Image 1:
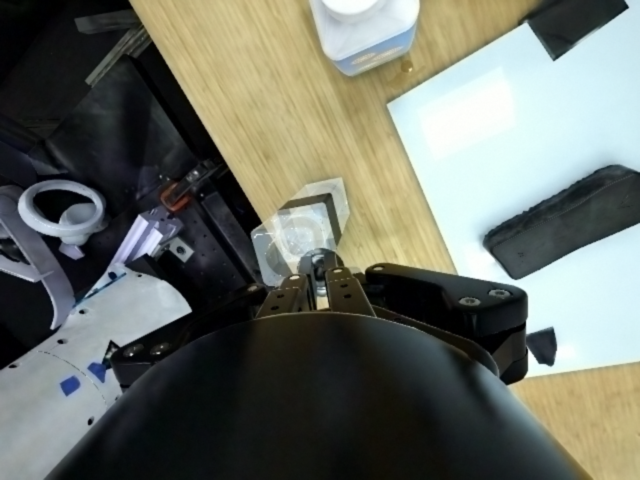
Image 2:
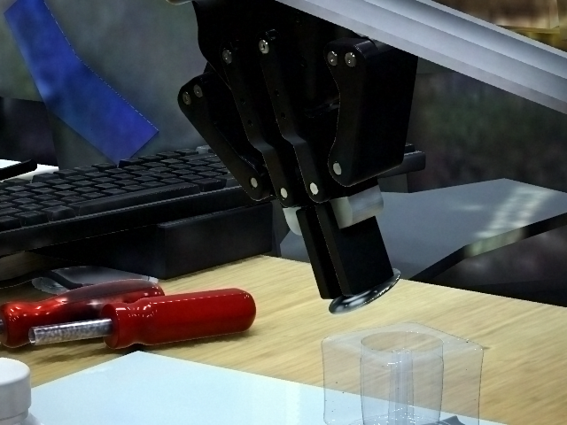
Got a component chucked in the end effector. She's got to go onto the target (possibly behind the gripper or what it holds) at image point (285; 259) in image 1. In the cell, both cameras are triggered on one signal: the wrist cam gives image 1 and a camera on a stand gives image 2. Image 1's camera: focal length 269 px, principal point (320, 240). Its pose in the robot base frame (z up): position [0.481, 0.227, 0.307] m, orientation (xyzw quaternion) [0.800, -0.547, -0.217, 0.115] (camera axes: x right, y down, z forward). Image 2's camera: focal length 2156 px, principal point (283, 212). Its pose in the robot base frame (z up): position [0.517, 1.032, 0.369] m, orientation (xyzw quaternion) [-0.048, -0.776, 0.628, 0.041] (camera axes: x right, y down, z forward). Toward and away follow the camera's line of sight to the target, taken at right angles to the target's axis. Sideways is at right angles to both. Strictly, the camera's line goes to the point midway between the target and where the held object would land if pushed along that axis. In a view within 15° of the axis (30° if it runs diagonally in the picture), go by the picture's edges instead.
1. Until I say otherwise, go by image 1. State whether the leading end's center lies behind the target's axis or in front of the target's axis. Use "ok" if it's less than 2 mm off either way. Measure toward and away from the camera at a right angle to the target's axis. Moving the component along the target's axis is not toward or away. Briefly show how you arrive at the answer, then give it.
Image 1: leading end at (320, 272), target at (285, 259)
Image 2: leading end at (365, 292), target at (402, 341)
Let g be the gap along the axis, d the offset away from image 1's camera, and s the offset to the right in image 1
s ≈ 25.1 mm
In image 1 it looks -5.5 mm out along the axis: 0.58 g + 0.81 d - 0.09 s = -5.5
In image 2 it looks 18.9 mm out along the axis: 0.96 g + 0.01 d + 0.27 s = 18.9
Solving: g = 12.8 mm, d = -13.1 mm
Answer: in front

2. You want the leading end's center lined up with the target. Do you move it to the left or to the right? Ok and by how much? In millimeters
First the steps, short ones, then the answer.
Leading end at (320, 272), target at (285, 259)
Gap along the axis ≈ 12.9 mm
Pushed straight on, it lands at (325, 262)
Its miss has a component of 35.8 px to the right
Scale that way ≈ 1.43 px/mm
Offset = 35.8 / 1.43 = 25.0 mm
Answer: left, 25.0 mm

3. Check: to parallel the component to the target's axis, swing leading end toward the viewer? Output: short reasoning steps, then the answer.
Leading end at (320, 272)
10 mm back along its center line: (320, 274)
If it were straight, that would be at (317, 281)
The difference has a component of 6.4 px toward the viewer
At about 1.34 px/mm, that's 6.4 / 1.34 = 4.8 mm
Its back end leans asin(4.8 / 10) = 29° that way, so its leading end points away from the viewer
Answer: yes

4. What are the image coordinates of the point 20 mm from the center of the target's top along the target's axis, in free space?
(275, 274)

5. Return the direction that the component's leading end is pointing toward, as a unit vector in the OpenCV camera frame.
[0.04, 0.03, 1.00]

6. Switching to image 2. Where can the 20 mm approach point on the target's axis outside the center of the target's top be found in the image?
(402, 290)

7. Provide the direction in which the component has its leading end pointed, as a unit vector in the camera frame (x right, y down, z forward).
[0.48, 0.85, 0.23]

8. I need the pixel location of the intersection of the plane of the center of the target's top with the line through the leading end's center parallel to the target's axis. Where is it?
(364, 324)
